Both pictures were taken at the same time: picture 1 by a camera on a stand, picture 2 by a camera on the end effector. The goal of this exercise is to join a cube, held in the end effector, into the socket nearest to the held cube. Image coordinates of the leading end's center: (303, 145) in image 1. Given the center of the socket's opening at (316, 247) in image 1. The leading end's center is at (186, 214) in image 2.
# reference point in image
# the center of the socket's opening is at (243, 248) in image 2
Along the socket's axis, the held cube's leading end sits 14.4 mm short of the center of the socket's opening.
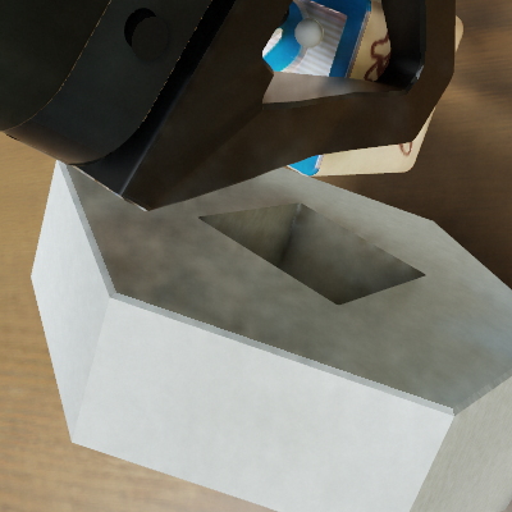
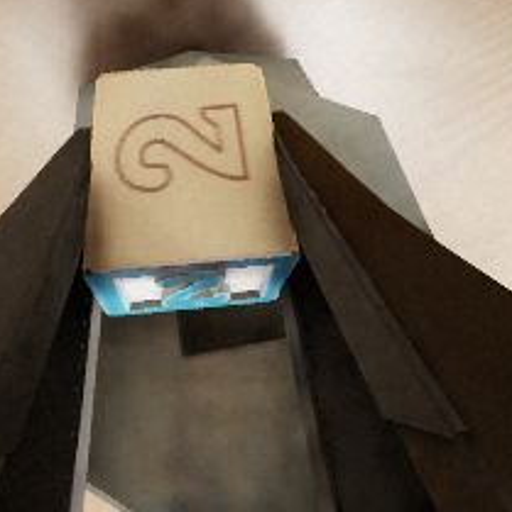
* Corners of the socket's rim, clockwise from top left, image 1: (196, 217), (300, 202), (427, 275), (338, 305)
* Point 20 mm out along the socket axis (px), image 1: (354, 144)
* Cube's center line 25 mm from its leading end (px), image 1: (346, 9)
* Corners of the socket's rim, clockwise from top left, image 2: (163, 183), (292, 164), (340, 327), (181, 358)
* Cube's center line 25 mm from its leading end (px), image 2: (185, 163)
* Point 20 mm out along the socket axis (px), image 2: (253, 217)
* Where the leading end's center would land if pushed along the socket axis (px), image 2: (185, 237)
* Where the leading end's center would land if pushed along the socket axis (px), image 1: (279, 215)

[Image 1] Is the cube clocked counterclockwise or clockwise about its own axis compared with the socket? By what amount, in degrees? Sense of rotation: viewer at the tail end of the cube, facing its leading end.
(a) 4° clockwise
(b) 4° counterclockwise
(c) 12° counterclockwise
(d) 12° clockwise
a

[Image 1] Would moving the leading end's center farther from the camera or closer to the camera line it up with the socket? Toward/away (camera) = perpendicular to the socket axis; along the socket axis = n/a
Closer

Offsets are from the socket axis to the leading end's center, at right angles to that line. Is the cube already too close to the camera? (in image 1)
No

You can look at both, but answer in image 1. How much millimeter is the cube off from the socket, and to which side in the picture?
8.4 mm to the left
